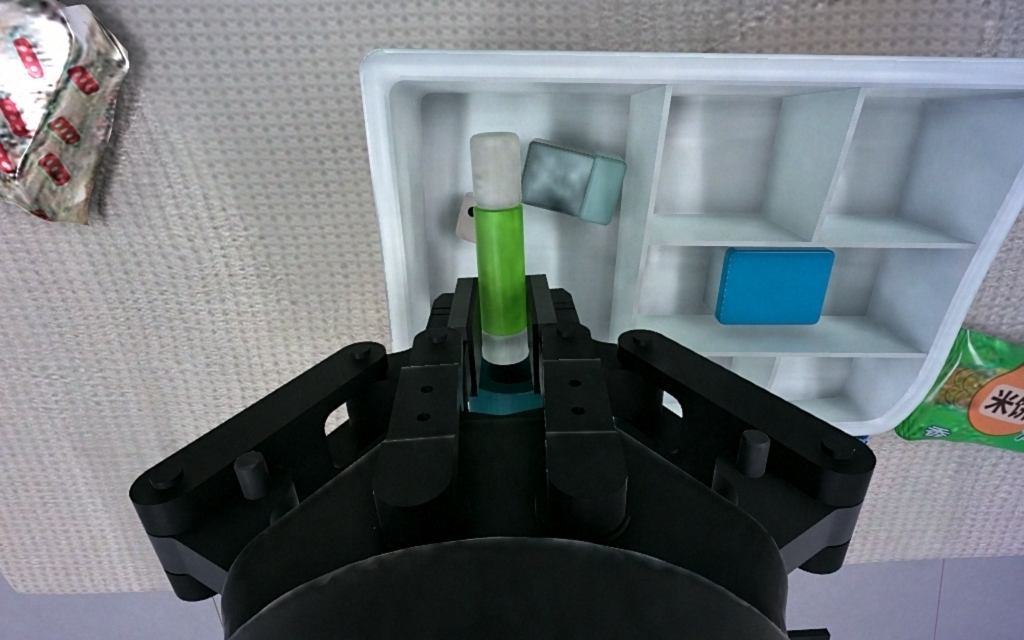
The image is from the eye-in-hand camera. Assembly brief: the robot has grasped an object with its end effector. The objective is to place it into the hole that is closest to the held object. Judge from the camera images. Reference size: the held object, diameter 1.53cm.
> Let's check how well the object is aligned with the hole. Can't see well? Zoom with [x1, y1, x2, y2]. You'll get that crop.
[360, 180, 620, 440]
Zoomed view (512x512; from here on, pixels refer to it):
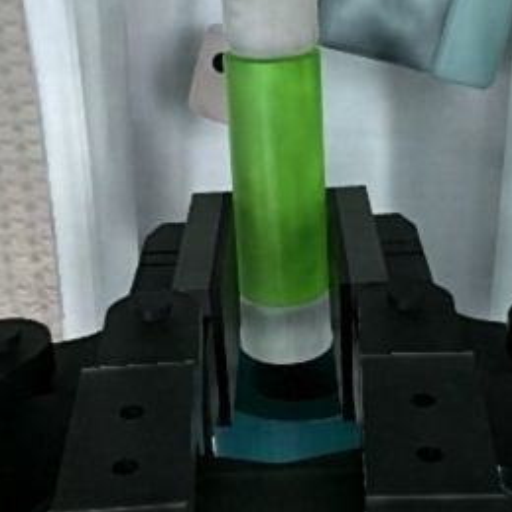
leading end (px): (286, 343)
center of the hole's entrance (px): (299, 375)
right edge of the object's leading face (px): (332, 341)
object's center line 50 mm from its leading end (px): (271, 48)
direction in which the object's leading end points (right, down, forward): [0.04, 0.91, 0.41]
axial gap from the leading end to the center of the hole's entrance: 4 mm
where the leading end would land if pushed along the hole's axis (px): (287, 365)
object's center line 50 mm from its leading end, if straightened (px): (272, 48)
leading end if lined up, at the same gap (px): (298, 353)
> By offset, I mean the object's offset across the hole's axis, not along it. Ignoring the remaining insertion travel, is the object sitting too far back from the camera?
Yes.
